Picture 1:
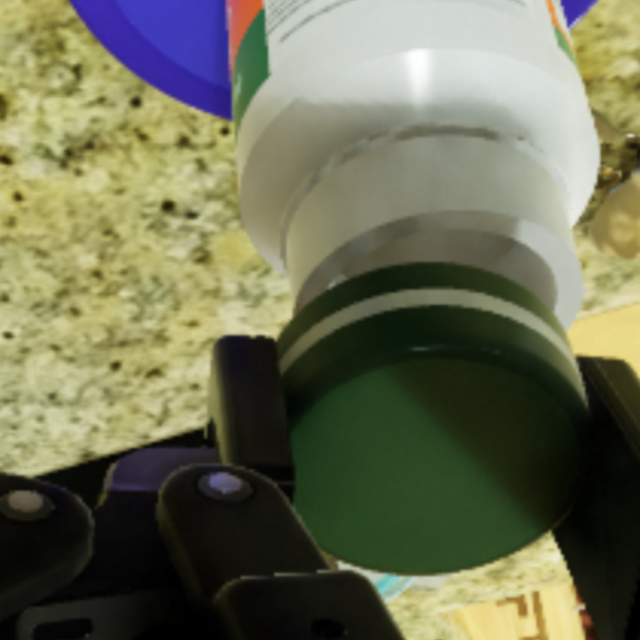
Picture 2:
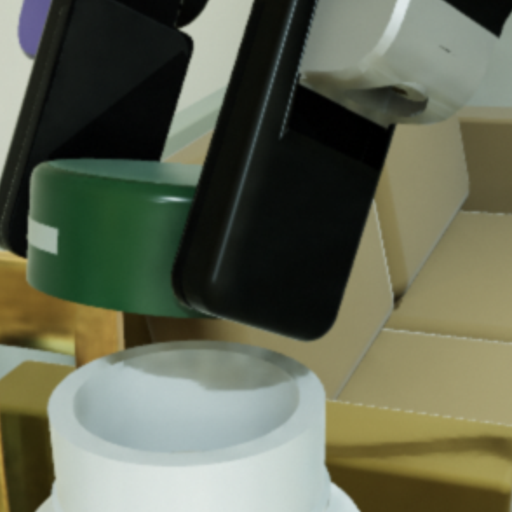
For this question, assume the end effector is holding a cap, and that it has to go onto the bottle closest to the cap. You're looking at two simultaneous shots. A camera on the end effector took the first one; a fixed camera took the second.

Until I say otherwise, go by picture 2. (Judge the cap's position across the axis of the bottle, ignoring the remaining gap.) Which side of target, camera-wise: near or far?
Far.
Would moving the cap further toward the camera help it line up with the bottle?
Yes
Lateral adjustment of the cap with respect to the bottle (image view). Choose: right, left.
Right
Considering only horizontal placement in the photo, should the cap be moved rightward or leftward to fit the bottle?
It should be moved rightward.
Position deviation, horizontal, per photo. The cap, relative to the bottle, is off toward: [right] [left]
Left
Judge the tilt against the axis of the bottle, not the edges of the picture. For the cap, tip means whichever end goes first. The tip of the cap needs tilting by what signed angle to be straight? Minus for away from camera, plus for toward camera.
-11°
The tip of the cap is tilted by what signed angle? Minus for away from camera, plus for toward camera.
+11°
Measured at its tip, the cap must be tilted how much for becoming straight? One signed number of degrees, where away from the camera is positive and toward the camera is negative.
+11°
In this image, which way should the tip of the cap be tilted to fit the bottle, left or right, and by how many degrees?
Right, 8 degrees
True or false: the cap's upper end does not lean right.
false
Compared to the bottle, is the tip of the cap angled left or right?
Left.
